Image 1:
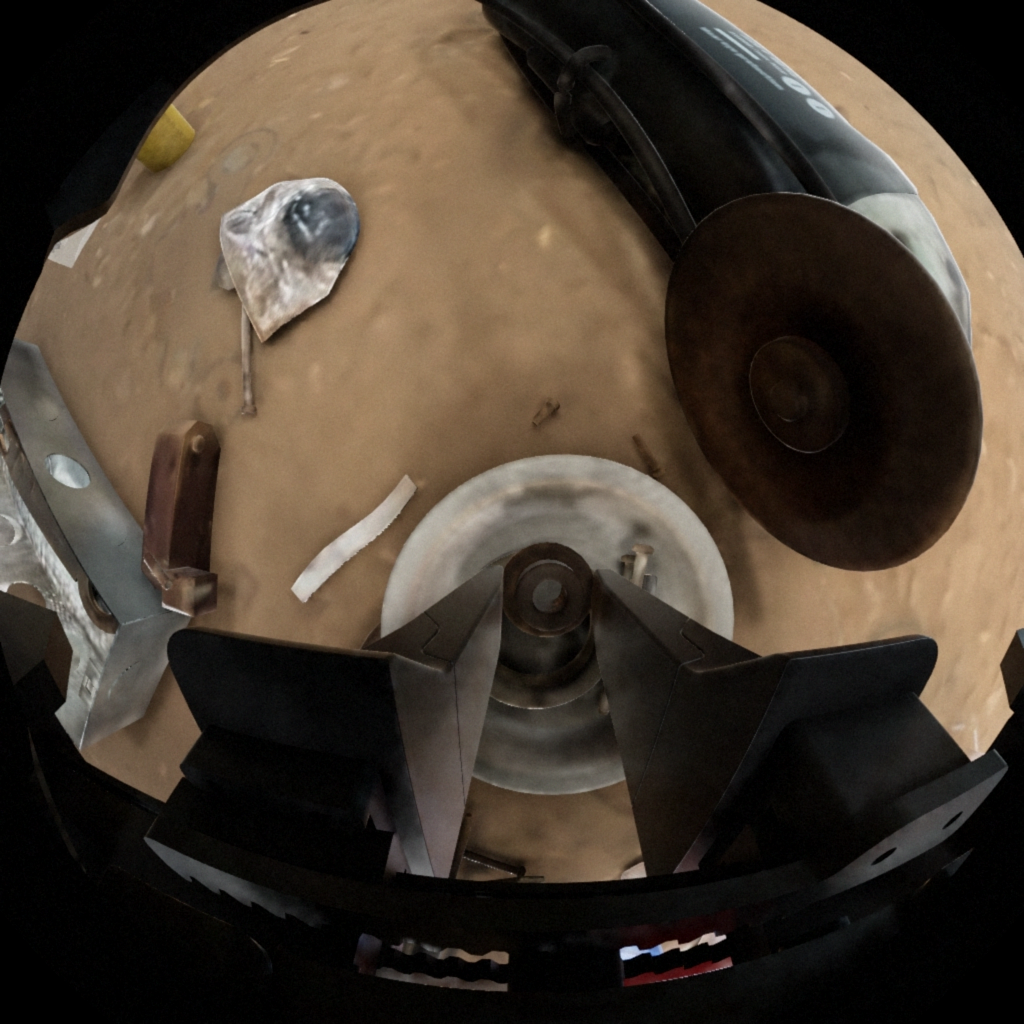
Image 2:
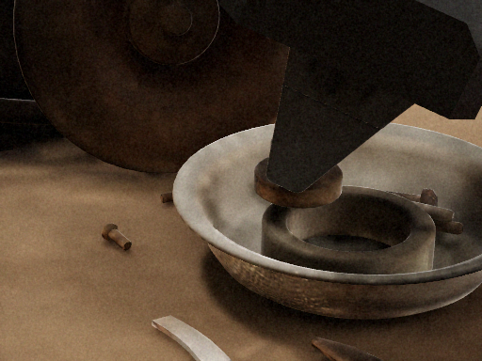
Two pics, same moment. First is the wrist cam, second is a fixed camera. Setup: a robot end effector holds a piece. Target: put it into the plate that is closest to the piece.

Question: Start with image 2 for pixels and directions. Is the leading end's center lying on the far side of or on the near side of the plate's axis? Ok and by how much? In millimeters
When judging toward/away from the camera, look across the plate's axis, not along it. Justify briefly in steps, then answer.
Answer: Image 2: leading end at (297, 189), plate at (356, 191)
Image 1: leading end at (546, 587), plate at (564, 643)
Let g be the gap along the axis, d the offset away from image 2's camera, and s the offset to the right in image 2
s ≈ -16.8 mm
In image 2 it looks -0.6 mm out along the axis: 0.9 g + 0.43 d + 0.01 s = -0.6
In image 1 it looks 0.7 mm across the axis (right is positive): 0.97 d - 0.25 s = 0.7
Solving: g = 1.2 mm, d = -3.6 mm
Answer: near side, 3.6 mm
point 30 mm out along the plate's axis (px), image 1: (578, 682)
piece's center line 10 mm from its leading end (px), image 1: (548, 594)
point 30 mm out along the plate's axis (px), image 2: (363, 94)
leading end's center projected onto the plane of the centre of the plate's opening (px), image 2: (297, 193)
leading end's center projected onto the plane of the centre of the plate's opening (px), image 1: (545, 586)
